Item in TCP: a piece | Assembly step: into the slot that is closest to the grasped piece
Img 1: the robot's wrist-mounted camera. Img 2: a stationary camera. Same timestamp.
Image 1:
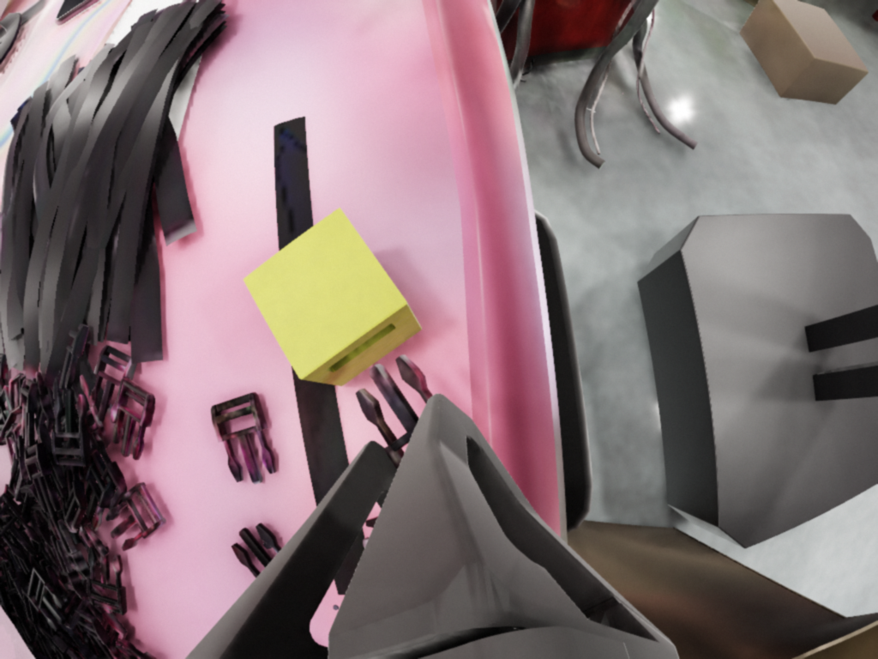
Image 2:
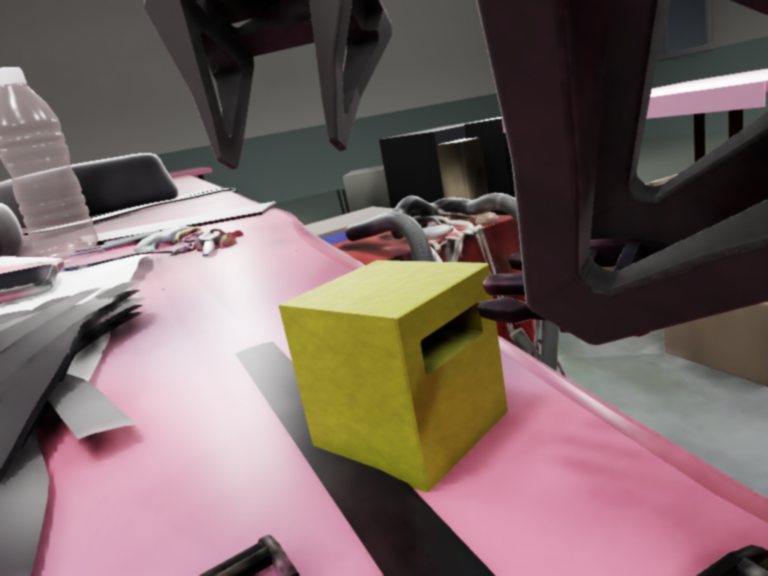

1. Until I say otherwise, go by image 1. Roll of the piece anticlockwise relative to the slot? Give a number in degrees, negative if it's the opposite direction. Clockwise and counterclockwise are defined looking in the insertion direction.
21
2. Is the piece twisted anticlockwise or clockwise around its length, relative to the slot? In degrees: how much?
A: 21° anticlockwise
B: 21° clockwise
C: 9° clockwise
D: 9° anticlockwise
A
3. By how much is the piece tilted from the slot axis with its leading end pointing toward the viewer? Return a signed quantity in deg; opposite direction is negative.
-3
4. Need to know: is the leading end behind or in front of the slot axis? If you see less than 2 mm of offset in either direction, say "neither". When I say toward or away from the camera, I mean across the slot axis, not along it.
In front
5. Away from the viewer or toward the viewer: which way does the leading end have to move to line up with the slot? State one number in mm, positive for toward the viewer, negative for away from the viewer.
-13.1
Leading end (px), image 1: (374, 367)
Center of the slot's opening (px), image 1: (361, 348)
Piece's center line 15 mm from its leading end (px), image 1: (403, 411)
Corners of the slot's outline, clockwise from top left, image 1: (325, 370), (391, 322), (396, 328), (333, 372)
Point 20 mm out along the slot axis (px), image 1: (397, 401)
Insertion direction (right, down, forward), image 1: [-0.58, -0.80, 0.18]
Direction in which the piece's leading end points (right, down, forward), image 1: [-0.56, -0.79, 0.24]
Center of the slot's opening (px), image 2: (454, 337)
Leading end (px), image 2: (487, 284)
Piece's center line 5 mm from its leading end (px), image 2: (507, 284)
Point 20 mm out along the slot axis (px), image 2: (532, 347)
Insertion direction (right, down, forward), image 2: [-0.75, -0.05, 0.65]
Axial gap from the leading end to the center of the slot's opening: 9.7 mm
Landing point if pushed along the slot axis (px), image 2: (450, 282)
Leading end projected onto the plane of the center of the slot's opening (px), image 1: (355, 339)
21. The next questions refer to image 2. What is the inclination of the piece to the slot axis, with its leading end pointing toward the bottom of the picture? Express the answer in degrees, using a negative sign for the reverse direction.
3
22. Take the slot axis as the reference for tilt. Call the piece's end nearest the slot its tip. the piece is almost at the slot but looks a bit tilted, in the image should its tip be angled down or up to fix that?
its tip should be angled up.
